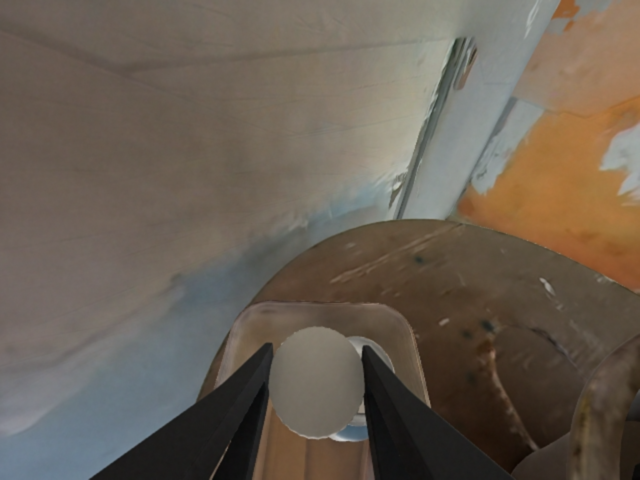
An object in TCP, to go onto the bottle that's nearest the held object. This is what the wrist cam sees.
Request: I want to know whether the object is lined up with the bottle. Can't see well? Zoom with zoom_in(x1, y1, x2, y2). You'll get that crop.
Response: zoom_in(150, 200, 430, 480)
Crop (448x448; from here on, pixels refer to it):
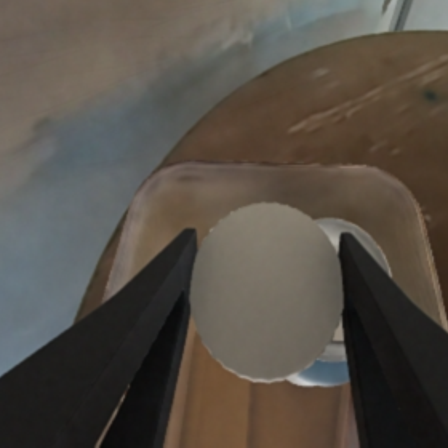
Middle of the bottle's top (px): (335, 275)
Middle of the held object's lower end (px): (267, 289)
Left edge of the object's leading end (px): (196, 289)
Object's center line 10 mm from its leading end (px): (266, 281)
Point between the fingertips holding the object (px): (267, 248)
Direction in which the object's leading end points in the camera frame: [-0.01, 0.67, 0.74]
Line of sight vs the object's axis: 11°
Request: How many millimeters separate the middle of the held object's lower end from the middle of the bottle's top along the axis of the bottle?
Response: Unclear when looking along the axis: roughly 0 to 6 mm. A look from the side would help.
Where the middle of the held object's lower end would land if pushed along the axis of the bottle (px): (267, 291)
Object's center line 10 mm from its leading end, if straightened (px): (266, 281)
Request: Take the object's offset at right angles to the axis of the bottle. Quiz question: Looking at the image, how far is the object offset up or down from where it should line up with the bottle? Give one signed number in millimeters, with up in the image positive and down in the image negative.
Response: -4.1 mm
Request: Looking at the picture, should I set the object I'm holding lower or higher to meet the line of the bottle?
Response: higher
